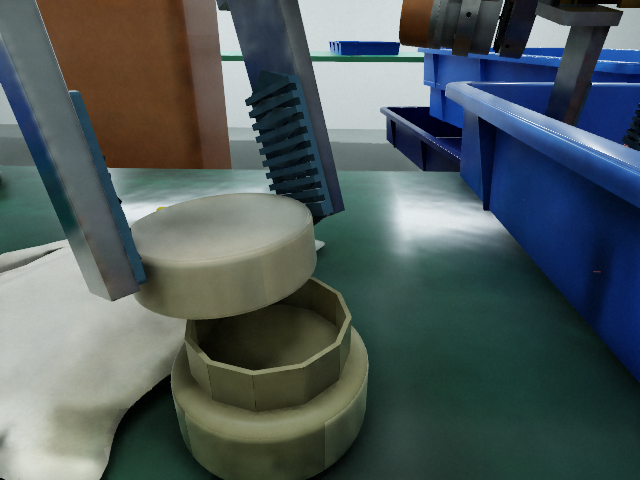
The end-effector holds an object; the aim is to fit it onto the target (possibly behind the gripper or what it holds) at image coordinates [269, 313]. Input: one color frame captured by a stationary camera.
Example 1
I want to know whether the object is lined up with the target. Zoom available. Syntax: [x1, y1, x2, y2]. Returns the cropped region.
[40, 90, 430, 480]
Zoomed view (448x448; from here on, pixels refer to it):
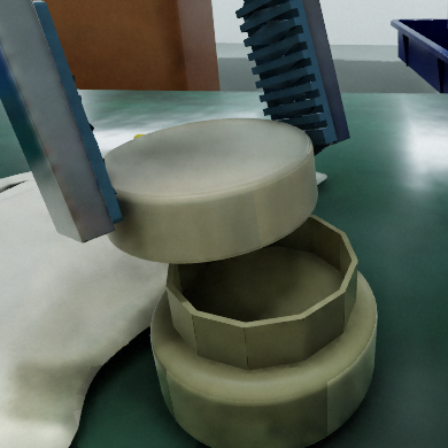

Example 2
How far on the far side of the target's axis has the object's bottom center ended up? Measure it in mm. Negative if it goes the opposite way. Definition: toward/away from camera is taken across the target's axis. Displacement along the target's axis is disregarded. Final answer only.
12

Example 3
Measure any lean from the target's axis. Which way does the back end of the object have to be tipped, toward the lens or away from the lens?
Toward the lens

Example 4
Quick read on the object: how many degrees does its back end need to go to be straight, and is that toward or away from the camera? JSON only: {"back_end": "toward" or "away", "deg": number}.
{"back_end": "toward", "deg": 3}
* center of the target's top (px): (263, 256)
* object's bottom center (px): (216, 205)
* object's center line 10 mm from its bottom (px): (209, 170)
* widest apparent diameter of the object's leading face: 214 px
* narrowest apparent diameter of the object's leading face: 95 px
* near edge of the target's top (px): (273, 324)
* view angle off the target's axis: 54 deg
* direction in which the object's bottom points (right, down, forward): [0.06, 0.91, 0.41]
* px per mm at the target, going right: 4.1
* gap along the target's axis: 9 mm
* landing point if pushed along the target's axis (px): (219, 234)
